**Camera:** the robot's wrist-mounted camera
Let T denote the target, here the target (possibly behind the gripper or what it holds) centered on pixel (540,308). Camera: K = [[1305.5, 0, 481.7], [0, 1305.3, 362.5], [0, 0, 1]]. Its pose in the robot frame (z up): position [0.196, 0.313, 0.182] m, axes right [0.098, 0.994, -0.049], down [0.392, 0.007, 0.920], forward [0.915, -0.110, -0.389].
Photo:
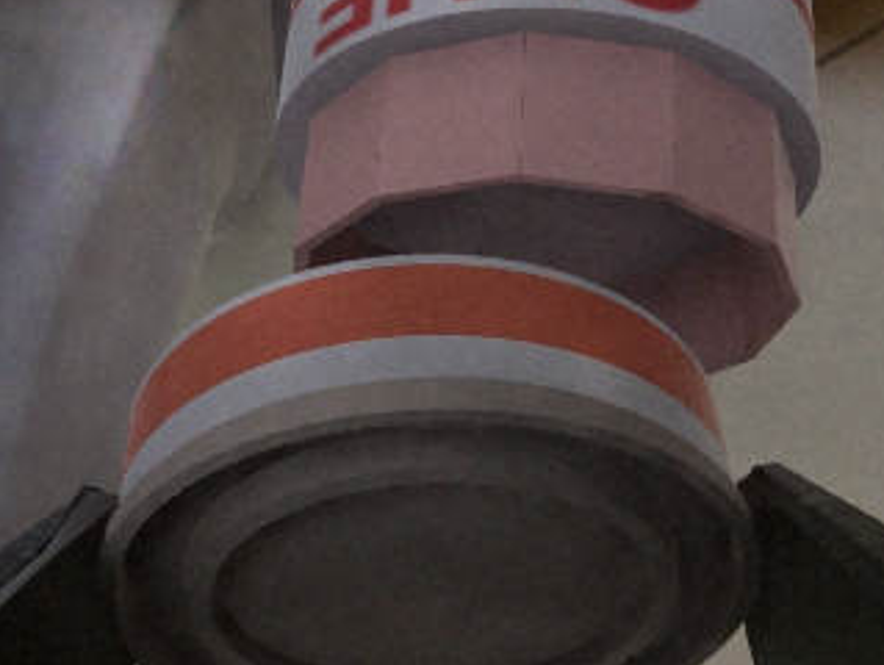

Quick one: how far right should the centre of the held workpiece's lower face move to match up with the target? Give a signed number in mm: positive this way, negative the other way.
+12.4
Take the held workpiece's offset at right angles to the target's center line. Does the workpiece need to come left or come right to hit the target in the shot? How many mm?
Right, 12.4 mm
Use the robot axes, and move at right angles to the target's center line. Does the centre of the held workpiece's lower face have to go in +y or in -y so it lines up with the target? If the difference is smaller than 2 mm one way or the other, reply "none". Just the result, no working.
+y
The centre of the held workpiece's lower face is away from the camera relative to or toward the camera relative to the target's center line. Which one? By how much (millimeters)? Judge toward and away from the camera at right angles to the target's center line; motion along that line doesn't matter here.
Away, 2.7 mm
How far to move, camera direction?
2.7 mm toward the camera.
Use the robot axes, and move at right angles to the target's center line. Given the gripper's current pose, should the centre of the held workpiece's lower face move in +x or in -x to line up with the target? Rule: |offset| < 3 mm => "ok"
ok
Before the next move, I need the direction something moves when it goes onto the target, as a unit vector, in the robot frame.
[0.00, 0.00, -1.00]
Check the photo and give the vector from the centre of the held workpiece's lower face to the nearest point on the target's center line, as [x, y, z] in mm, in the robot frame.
[-1.3, 12.6, 0.0]
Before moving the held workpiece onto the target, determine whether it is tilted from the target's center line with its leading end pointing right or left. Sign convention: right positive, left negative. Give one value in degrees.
-6
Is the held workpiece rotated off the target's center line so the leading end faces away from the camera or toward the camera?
Away
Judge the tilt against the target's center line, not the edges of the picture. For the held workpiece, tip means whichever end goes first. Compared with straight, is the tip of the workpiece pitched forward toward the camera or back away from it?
The tip is pitched back away from the camera.
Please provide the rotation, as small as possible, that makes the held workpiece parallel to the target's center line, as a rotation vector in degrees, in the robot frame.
[8, 16, 0]
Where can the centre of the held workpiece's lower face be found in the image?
(429, 457)
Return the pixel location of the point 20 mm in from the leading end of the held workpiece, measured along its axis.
(435, 608)
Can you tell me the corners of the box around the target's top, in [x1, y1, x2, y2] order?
[290, 177, 797, 399]
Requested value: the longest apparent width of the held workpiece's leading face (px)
586 px
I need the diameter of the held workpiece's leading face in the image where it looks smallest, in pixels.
346 px
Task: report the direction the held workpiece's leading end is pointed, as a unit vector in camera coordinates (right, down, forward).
[-0.06, -0.77, 0.64]
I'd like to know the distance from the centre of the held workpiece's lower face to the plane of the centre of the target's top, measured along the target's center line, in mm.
18.8 mm
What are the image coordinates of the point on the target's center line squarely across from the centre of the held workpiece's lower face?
(535, 455)
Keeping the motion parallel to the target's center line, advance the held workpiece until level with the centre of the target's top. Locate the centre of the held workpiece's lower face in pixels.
(439, 312)
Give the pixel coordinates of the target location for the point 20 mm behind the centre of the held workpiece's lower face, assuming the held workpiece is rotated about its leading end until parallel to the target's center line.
(417, 627)
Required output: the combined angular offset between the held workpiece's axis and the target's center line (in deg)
18°
